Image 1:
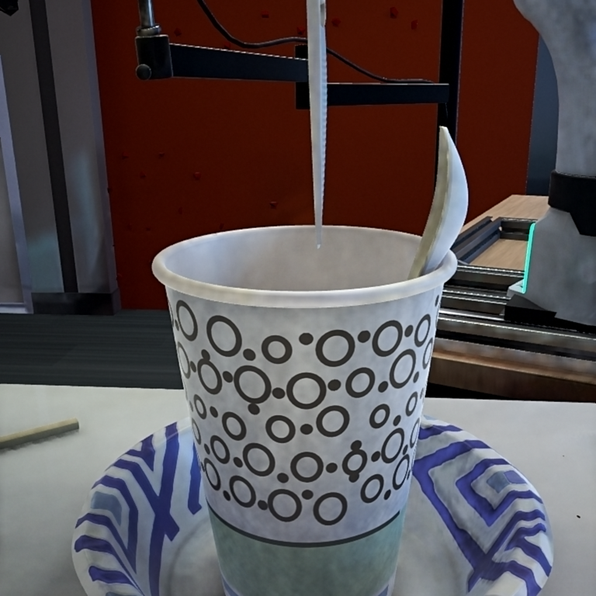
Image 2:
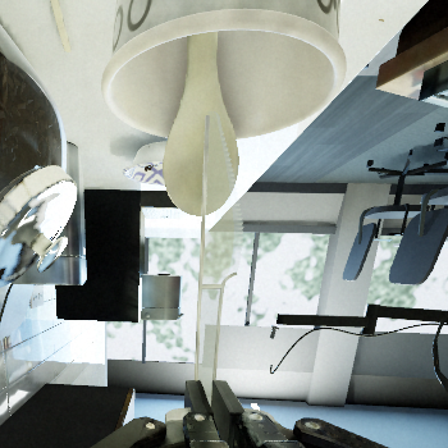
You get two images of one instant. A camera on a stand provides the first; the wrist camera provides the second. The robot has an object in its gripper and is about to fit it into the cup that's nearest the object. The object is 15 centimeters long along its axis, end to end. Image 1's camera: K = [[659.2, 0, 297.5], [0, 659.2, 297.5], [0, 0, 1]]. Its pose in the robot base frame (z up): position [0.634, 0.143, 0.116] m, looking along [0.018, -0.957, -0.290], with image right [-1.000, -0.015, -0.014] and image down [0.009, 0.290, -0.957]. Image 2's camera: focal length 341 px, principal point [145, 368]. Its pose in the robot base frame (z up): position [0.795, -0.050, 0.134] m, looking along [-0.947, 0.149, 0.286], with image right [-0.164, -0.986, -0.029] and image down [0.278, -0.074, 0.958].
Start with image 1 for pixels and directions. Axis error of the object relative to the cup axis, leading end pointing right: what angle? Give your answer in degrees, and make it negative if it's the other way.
1
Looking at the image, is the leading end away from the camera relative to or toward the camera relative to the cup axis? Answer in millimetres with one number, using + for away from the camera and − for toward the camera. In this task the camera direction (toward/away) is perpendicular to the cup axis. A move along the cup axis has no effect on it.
-0.2
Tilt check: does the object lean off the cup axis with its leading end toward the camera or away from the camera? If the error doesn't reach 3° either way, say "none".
none
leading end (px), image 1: [318, 247]
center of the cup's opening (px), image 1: [302, 252]
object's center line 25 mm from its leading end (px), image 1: [316, 161]
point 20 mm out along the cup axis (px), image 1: [301, 185]
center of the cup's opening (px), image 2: [215, 101]
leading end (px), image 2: [213, 111]
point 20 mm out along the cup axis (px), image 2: [210, 159]
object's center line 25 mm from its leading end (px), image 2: [210, 180]
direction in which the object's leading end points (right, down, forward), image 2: [0.01, -0.96, -0.26]
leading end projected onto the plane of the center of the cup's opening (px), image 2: [214, 106]
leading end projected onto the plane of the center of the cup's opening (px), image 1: [318, 252]
